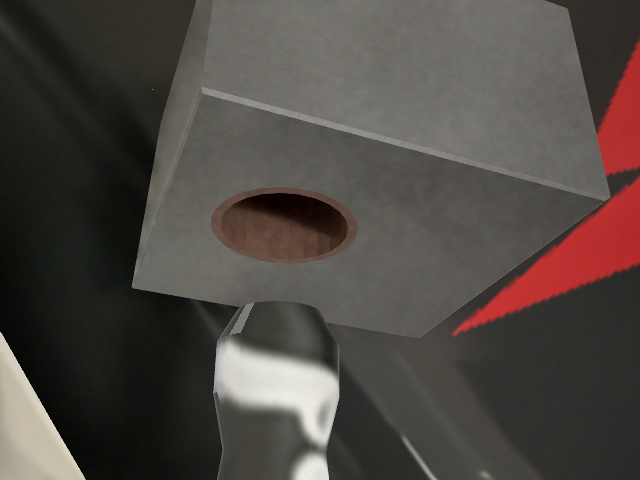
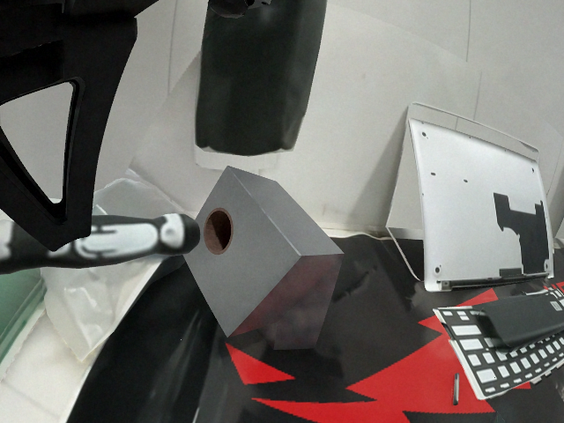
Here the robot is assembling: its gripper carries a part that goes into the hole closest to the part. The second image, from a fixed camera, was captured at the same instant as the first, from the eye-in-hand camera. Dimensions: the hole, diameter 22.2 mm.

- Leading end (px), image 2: (193, 233)

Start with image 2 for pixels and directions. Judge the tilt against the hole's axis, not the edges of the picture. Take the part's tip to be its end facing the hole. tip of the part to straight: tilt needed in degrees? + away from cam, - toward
+2°

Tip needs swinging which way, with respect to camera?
Away from the camera.
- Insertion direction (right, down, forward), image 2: [0.60, 0.12, 0.79]

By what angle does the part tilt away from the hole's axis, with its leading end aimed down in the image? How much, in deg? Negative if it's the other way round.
-8

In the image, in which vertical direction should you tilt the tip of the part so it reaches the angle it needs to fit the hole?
Down

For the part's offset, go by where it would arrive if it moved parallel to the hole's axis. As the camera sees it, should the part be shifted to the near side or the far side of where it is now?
the near side

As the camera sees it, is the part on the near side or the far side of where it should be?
the far side
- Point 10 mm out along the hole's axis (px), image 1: (281, 279)
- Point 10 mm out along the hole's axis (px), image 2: (202, 229)
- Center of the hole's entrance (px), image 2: (217, 231)
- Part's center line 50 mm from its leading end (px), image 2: (94, 240)

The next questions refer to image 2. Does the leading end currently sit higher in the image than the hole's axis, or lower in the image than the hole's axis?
Lower

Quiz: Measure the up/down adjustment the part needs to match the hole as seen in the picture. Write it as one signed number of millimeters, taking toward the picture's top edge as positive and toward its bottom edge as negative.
+2 mm
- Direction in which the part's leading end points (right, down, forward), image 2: [0.63, -0.02, 0.77]
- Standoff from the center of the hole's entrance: 15 mm
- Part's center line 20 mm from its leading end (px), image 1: (275, 436)
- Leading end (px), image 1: (279, 313)
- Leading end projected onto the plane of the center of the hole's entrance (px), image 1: (283, 235)
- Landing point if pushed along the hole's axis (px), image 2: (216, 234)
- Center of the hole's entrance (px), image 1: (284, 228)
